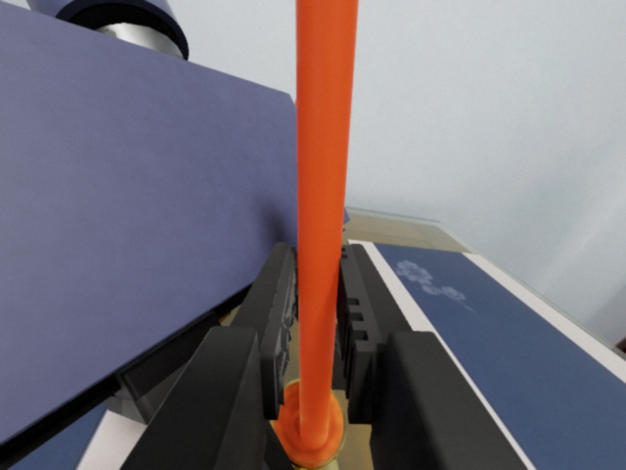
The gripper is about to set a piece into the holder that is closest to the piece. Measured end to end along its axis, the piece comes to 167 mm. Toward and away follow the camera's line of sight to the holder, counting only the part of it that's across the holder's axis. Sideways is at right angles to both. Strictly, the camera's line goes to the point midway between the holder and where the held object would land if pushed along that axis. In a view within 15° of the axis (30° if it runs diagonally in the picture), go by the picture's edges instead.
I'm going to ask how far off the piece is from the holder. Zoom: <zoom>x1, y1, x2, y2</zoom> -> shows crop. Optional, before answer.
<zoom>260, 300, 430, 470</zoom>
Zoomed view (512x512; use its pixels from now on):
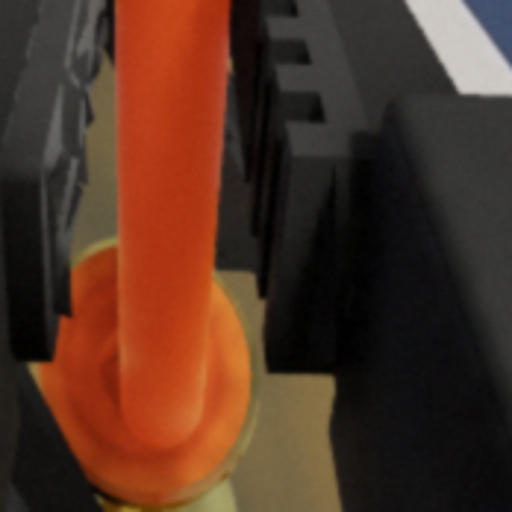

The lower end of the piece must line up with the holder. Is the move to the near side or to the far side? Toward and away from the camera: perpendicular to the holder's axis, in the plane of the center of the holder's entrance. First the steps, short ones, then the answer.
Bottom at (161, 400), holder at (146, 350)
Gap along the axis ≈ 1.1 mm
Pushed straight in, it lands at (160, 404)
Its miss has a component of 37.9 px to the near side
Scale that way ≈ 7.58 px/mm
Offset = 37.9 / 7.58 = 5.0 mm
Final answer: far side

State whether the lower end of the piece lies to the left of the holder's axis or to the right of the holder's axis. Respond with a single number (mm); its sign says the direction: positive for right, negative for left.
4.5

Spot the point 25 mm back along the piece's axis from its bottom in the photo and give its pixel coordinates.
(164, 294)

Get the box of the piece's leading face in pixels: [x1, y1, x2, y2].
[120, 353, 202, 452]

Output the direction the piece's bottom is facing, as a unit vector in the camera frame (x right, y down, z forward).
[-0.01, 0.90, 0.44]

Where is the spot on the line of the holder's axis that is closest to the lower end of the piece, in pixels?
(148, 346)
